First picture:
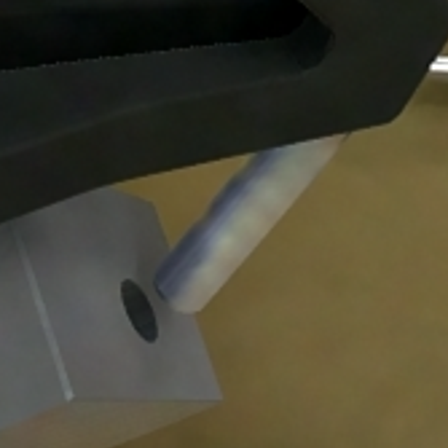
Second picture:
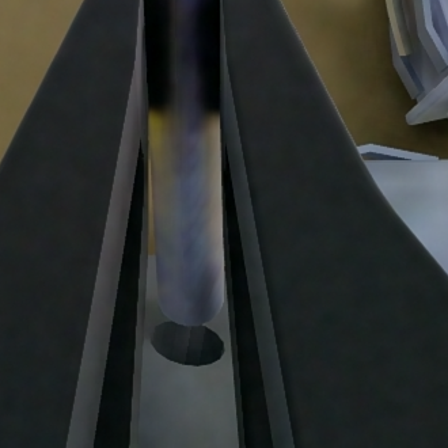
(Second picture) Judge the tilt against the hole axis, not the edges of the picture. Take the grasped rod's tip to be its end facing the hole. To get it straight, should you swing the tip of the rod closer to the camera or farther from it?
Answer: closer
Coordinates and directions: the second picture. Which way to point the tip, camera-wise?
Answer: Toward the camera.
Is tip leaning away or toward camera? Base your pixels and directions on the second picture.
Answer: away
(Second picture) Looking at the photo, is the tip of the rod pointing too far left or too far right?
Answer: It's pointing too far right.
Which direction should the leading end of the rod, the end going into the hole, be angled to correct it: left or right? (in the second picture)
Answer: left
